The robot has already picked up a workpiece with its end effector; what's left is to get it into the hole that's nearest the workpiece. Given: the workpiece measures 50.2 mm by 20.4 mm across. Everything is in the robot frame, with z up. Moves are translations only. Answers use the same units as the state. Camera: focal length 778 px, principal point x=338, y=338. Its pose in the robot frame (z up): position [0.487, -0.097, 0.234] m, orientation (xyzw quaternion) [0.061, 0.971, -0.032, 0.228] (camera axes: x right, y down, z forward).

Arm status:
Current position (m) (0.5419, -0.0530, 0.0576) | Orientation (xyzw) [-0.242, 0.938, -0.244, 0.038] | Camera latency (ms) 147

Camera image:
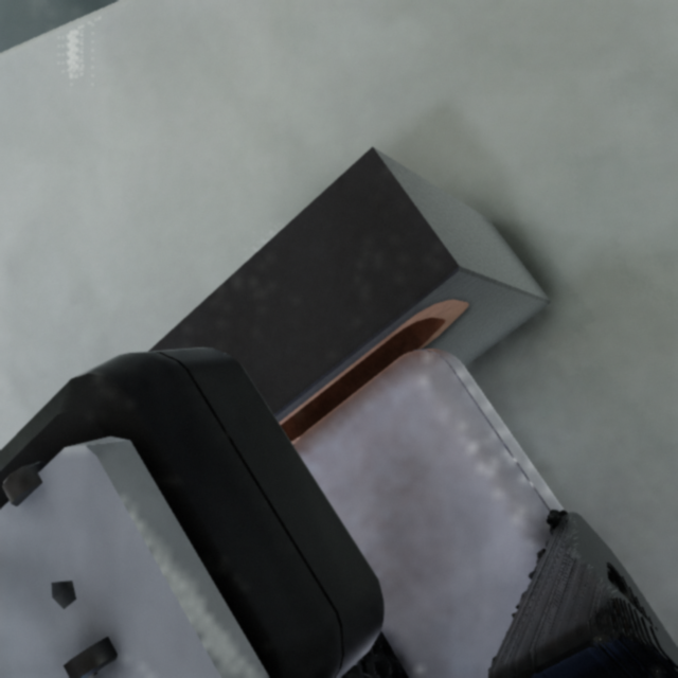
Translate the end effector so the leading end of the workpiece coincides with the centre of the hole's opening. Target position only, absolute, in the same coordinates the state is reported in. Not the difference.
(0.5398, -0.0552, 0.0641)
